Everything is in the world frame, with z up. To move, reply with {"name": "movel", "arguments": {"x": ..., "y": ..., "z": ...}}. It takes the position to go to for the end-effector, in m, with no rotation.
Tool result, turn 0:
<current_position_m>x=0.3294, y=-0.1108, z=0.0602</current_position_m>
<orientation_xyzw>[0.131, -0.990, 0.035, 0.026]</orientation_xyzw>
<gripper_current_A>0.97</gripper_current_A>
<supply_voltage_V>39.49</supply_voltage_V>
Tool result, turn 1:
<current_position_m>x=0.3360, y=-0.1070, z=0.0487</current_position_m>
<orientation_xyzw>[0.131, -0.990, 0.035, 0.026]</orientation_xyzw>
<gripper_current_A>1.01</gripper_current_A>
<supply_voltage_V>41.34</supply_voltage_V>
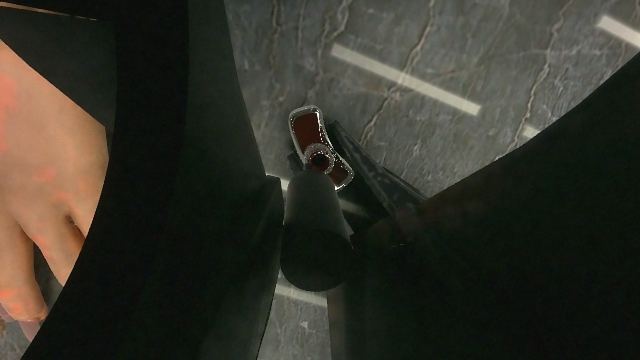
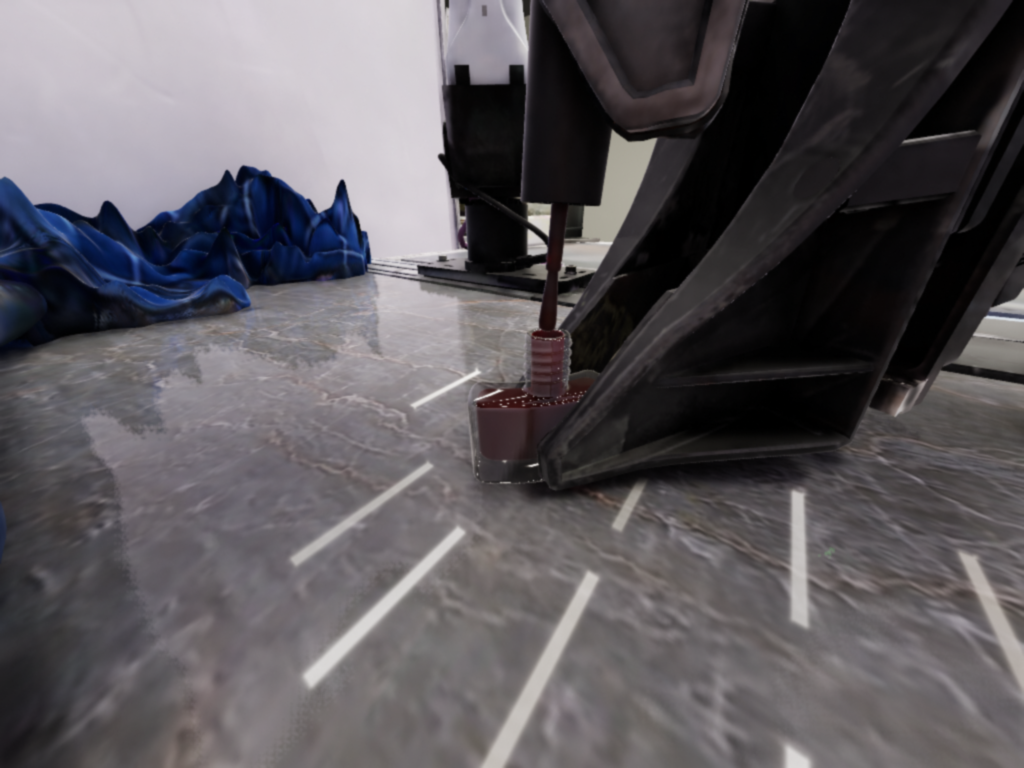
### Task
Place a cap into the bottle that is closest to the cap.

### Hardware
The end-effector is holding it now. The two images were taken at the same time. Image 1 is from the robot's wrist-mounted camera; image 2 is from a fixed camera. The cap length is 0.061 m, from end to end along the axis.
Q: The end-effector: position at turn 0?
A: x=0.3294, y=-0.1108, z=0.0602

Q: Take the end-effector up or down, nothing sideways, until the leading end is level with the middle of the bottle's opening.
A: {"name": "movel", "arguments": {"x": 0.3360, "y": -0.1070, "z": 0.0461}}
